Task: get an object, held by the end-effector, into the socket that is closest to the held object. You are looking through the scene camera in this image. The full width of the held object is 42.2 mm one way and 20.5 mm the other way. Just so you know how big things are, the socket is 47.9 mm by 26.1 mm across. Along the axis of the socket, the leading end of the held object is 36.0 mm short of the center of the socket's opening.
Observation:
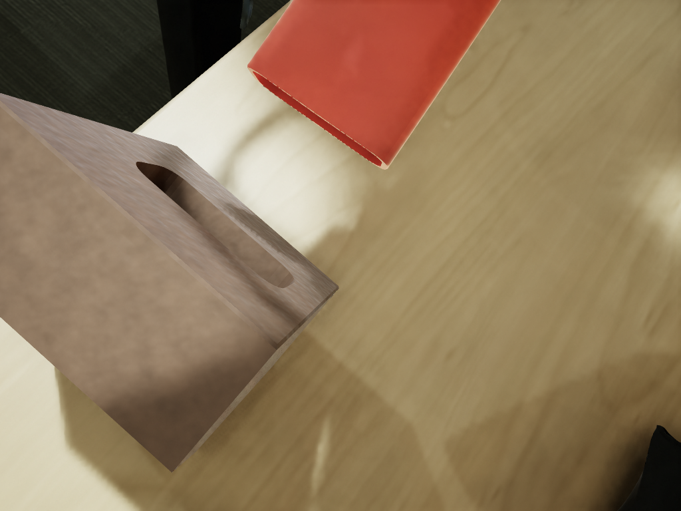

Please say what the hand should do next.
Swing the object's tail end 4° right and 6° towards the camera, pivoting on its leading end. Roll it 4° clockwise, as seen from its tail end. Move the object 0.31 cm left and 0.20 cm towards the camera. Then guide it straight in.

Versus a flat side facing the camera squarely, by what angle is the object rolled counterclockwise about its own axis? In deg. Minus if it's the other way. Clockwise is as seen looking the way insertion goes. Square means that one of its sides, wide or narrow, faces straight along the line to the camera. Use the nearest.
-9

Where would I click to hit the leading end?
(318, 121)

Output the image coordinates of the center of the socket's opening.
(219, 224)

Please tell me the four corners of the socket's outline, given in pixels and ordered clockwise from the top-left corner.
(125, 158), (171, 168), (299, 279), (277, 291)

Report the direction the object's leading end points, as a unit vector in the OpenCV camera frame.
[-0.57, 0.82, 0.04]

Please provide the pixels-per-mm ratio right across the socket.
4.0

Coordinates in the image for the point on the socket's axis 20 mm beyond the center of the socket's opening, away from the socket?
(268, 163)

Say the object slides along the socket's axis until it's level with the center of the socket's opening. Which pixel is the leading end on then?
(230, 230)

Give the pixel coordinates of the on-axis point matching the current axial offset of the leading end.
(308, 113)

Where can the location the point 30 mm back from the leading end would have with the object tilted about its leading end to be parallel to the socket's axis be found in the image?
(395, 25)
